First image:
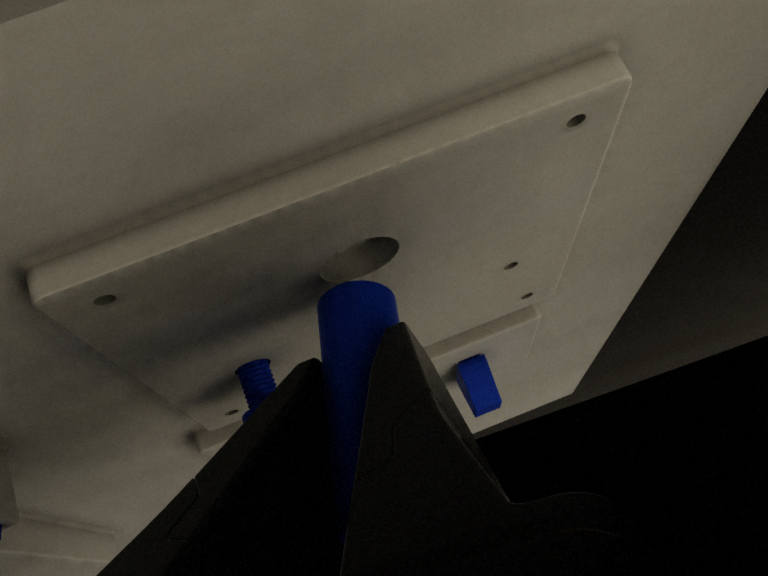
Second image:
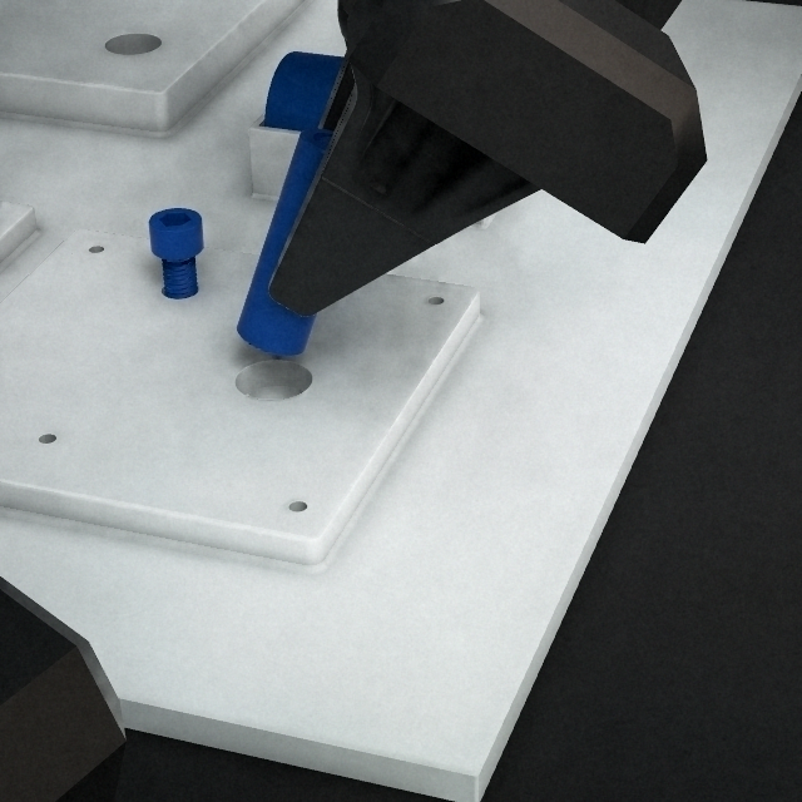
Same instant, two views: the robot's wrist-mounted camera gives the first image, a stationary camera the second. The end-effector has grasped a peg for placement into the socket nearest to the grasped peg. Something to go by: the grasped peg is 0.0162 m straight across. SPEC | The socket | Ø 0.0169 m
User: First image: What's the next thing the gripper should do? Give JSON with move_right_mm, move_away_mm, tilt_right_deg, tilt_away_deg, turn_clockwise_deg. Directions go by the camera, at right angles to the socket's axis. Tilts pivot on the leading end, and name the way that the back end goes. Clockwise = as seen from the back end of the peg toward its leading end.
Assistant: {"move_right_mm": 4.1, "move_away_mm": -1.7, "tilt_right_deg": 11, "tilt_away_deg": 17, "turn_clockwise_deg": 0}
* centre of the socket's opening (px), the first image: (360, 260)
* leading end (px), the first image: (356, 303)
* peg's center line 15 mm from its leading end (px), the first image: (364, 365)
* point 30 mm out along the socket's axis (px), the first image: (414, 392)
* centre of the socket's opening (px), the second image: (273, 379)
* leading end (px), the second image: (270, 339)
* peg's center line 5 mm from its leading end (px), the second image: (277, 320)
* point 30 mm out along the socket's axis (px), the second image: (266, 261)
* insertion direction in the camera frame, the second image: [0.02, 0.85, 0.53]
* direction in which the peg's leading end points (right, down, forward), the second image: [-0.32, 0.86, 0.41]
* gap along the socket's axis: 7.9 mm
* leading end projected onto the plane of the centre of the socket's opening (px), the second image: (272, 369)
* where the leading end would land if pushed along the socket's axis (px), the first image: (343, 271)
